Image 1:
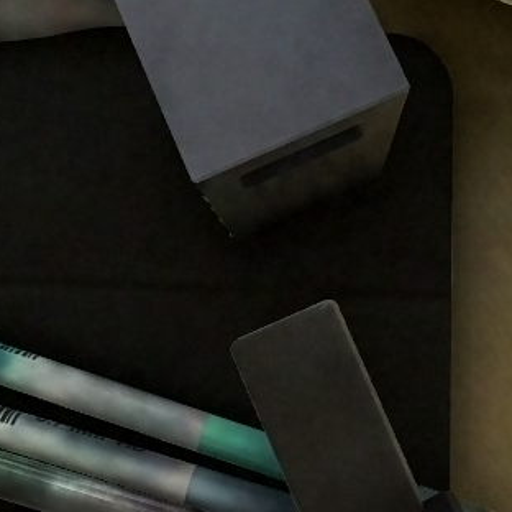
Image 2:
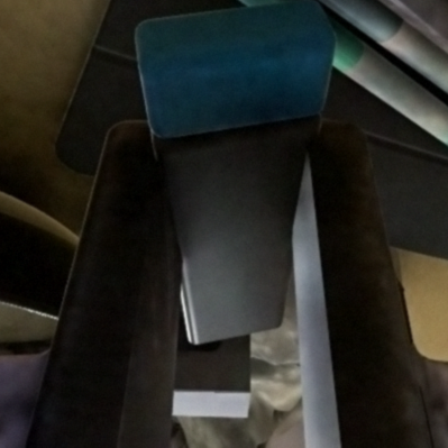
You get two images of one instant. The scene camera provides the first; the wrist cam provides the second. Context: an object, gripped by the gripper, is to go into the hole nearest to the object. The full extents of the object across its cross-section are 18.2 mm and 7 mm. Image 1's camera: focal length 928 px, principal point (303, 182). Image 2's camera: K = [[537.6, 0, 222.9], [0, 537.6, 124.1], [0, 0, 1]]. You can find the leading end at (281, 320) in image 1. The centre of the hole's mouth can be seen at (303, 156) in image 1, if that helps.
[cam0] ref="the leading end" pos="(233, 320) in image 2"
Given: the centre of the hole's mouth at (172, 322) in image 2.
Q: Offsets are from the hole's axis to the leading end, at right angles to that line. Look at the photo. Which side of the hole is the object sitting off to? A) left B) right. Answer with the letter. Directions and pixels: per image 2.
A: B
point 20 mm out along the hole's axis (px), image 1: (351, 262)
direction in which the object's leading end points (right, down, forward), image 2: [0.01, 0.65, 0.76]
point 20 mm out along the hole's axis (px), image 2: (162, 295)
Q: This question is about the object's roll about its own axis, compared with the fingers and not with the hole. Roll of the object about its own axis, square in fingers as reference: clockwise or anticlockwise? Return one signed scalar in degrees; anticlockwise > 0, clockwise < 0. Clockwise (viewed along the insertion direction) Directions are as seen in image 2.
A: +13
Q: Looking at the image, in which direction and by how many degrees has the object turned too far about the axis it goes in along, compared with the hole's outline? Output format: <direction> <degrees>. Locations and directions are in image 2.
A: counterclockwise 13
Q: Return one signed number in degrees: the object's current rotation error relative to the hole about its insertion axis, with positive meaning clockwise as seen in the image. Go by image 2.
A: -13
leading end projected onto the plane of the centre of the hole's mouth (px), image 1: (222, 184)
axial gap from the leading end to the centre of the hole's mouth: 24.2 mm
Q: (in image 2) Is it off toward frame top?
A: No
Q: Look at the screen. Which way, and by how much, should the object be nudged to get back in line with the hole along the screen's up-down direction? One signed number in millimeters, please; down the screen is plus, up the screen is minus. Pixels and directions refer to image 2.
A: -6.3 mm
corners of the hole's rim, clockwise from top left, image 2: (125, 295), (222, 297), (221, 351), (118, 349)
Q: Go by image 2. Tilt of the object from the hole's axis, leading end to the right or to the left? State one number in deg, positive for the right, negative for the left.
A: 0
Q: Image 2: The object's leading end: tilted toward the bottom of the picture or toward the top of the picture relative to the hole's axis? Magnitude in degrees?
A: down, 5 deg
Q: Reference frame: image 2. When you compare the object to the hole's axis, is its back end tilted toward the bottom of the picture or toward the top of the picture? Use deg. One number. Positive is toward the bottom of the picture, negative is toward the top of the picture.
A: -5
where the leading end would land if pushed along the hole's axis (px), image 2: (233, 350)
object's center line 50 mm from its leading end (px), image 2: (234, 166)
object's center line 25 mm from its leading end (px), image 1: (344, 466)
